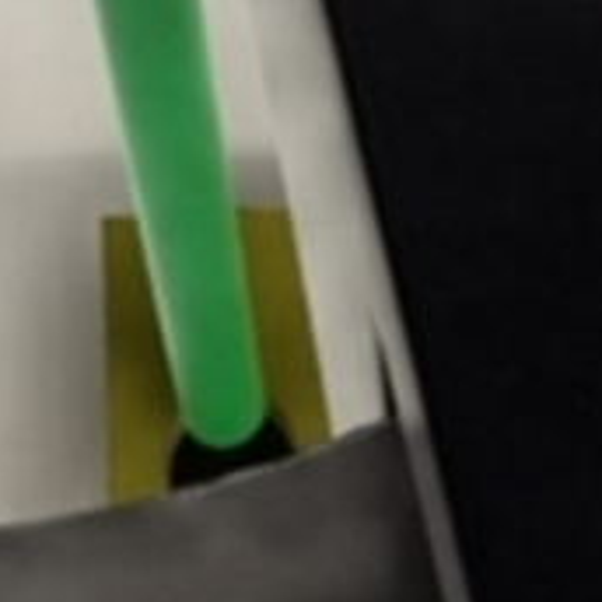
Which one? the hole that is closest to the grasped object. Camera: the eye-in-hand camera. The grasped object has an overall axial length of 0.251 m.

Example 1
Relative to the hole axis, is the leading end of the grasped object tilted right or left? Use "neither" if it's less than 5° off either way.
neither

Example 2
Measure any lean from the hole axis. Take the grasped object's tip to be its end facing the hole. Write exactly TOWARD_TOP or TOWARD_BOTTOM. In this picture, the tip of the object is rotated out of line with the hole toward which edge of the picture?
TOWARD_BOTTOM

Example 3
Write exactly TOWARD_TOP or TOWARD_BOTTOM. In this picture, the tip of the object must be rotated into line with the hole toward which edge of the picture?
TOWARD_TOP

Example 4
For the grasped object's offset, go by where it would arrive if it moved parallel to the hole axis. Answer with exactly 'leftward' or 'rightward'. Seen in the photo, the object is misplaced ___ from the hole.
leftward

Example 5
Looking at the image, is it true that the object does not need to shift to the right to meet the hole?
No

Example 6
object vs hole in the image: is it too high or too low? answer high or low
high

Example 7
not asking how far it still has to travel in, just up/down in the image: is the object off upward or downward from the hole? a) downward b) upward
b
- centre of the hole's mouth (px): [231, 457]
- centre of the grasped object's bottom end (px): [223, 406]
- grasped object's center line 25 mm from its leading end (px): [204, 293]
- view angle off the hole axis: 5°

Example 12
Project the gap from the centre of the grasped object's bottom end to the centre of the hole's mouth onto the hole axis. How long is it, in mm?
Unclear from nearly end-on: probably 0 to 12 mm. A look from the side would help.
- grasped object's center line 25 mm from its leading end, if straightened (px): [217, 373]
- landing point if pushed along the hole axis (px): [223, 412]
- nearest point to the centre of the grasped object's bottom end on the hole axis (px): [230, 452]
